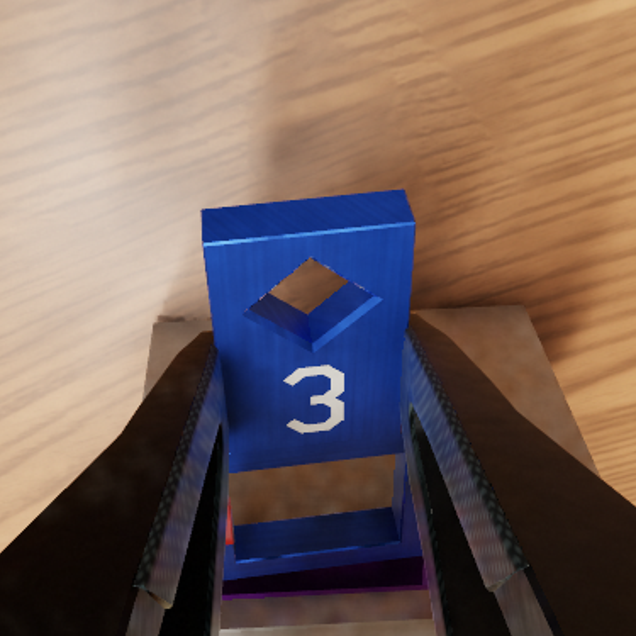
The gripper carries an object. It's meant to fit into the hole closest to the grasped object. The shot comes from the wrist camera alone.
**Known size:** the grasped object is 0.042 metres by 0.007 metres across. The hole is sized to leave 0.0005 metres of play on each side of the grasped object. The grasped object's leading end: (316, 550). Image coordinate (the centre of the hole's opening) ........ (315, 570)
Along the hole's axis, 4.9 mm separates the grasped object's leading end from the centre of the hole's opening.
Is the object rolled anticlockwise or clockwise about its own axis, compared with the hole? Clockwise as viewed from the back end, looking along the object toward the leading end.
anticlockwise

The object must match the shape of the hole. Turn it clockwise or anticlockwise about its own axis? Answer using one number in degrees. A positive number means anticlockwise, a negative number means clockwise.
-4

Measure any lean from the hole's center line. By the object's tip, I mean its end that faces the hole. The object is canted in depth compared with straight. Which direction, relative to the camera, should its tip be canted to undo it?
Toward the camera

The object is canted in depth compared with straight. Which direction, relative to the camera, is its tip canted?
Away from the camera

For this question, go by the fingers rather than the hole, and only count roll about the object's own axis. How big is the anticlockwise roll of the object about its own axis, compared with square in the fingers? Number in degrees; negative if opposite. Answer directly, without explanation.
5

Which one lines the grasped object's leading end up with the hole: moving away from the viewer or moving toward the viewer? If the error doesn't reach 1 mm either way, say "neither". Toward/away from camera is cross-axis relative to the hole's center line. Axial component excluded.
neither

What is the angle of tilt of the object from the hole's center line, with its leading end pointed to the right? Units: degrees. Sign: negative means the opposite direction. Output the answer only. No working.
0
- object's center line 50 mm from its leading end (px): (311, 384)
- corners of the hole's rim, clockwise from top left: (203, 556), (423, 545), (431, 584), (201, 596)
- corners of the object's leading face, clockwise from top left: (204, 544), (421, 518), (430, 555), (205, 583)
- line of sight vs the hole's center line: 35°
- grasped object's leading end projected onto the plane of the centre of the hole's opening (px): (316, 567)
